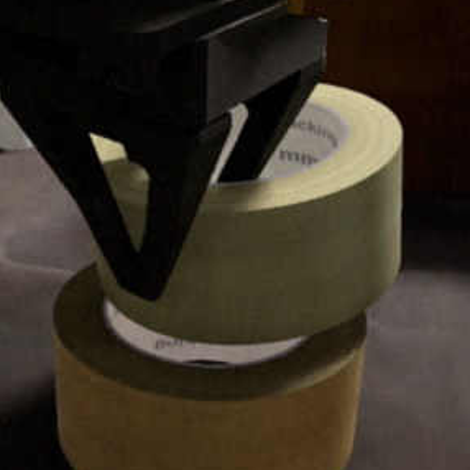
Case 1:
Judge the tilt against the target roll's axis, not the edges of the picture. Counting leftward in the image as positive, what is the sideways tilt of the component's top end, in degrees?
7.2°
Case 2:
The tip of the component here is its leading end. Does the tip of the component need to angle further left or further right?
Further left
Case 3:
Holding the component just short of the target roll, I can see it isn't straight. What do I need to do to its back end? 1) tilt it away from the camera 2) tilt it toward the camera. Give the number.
1
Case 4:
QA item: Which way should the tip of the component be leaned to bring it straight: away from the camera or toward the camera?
The tip should be leaned 5.2° toward the camera.
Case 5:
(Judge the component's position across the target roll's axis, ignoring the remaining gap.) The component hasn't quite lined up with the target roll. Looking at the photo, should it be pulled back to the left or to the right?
It should be pulled back to the left.
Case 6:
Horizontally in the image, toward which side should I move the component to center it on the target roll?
The left.
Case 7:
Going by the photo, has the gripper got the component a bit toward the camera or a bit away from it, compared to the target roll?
A bit away from the camera, 19 mm.
